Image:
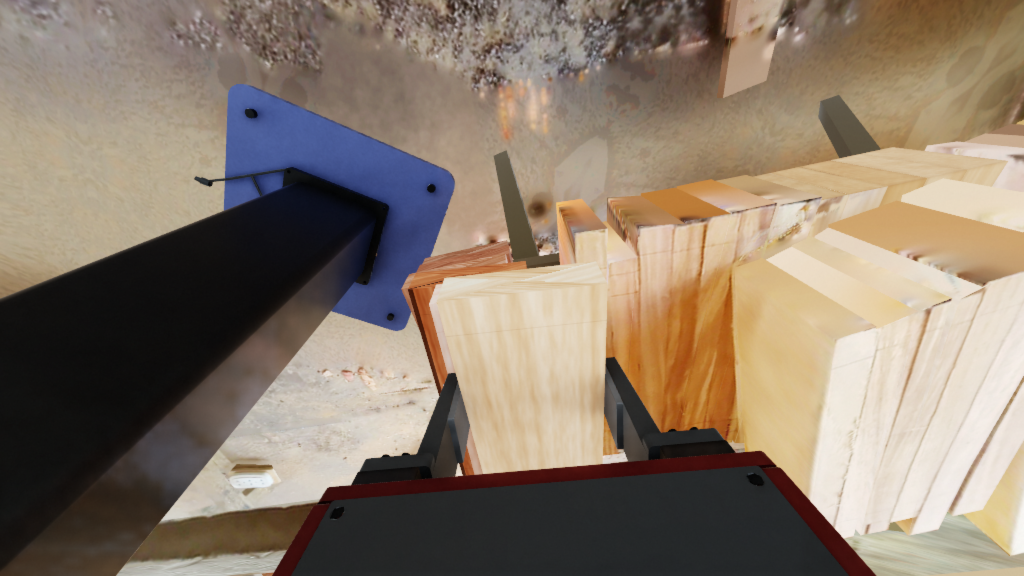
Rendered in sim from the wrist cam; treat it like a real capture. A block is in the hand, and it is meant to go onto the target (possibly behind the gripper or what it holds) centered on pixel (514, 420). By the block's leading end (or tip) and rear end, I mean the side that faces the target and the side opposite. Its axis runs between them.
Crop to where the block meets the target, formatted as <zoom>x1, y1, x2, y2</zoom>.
<zoom>220, 40, 750, 570</zoom>
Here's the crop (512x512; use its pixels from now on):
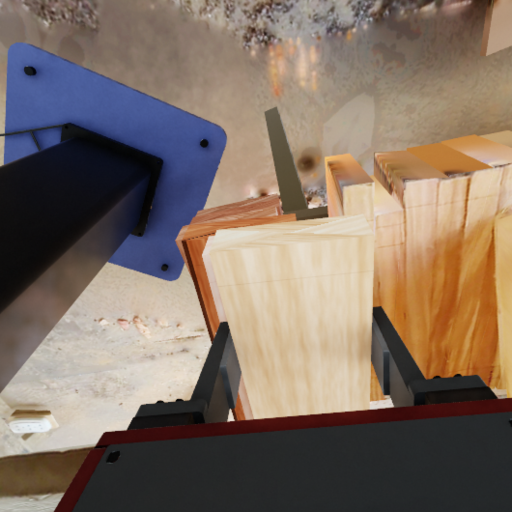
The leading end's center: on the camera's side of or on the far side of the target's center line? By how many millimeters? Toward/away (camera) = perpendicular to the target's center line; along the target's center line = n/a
21.1 mm to the camera's side
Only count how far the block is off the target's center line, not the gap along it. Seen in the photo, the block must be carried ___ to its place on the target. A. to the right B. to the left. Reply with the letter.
B
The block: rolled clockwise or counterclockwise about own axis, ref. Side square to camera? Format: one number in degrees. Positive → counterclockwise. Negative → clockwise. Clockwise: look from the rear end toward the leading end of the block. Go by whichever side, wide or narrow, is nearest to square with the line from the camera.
1
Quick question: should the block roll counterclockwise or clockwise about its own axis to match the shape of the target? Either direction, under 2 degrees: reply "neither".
neither
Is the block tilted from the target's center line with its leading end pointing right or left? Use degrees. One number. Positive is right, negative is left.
1
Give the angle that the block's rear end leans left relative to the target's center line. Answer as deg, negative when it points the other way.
1
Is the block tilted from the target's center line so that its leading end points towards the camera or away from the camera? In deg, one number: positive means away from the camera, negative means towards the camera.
-1
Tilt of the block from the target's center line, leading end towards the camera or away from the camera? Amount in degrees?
1 degree towards
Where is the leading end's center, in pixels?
(305, 356)
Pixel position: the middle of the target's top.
(284, 367)
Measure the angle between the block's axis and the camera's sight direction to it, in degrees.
50
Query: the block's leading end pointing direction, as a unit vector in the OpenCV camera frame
[-0.01, -0.50, 0.87]
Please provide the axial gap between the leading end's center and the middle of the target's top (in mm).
9.2
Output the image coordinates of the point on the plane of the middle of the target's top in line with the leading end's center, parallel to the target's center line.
(304, 345)
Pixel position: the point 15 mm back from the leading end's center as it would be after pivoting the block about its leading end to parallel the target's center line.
(307, 375)
